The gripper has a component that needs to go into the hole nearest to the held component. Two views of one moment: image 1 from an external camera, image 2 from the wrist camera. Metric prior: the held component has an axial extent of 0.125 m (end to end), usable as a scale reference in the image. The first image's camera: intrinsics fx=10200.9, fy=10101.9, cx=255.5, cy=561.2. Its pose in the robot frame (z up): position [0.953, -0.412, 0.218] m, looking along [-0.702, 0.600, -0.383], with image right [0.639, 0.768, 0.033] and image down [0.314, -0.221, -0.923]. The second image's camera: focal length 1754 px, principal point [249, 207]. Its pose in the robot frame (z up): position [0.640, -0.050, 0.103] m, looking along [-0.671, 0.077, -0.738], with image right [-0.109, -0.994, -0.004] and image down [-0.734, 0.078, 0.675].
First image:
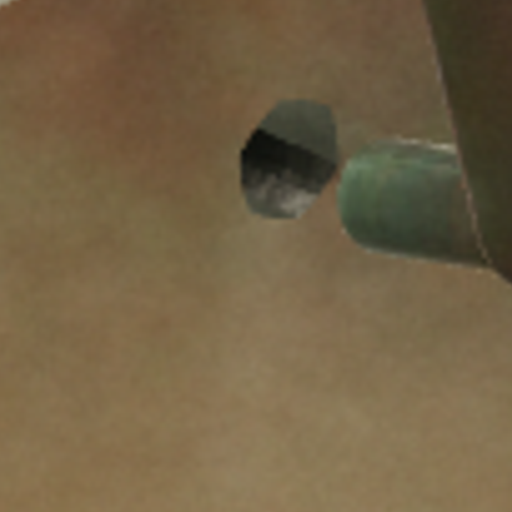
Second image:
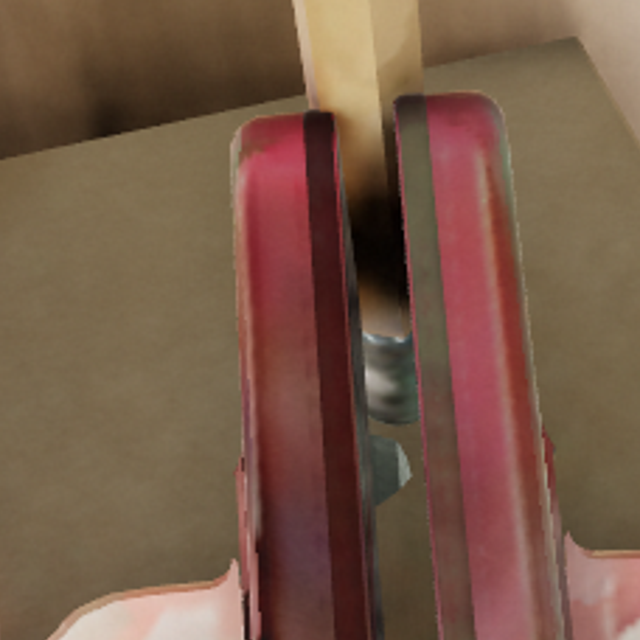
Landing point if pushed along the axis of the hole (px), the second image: [405, 486]
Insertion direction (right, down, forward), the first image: [-0.64, -0.31, 0.70]
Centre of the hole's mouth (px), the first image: [289, 159]
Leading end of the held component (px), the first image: [374, 193]

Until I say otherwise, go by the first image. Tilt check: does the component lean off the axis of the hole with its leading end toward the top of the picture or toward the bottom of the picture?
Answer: Down

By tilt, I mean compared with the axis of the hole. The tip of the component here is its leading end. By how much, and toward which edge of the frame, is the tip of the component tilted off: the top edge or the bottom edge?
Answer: 10° toward the bottom edge
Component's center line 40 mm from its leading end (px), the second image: [358, 39]

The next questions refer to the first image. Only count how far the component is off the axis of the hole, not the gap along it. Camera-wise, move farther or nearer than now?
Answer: Farther

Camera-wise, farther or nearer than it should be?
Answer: Nearer
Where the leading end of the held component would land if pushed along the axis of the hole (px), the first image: [246, 137]
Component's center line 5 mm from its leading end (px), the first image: [432, 203]
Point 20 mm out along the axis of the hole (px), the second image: [345, 298]
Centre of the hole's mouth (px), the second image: [362, 468]
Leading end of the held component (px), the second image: [398, 391]
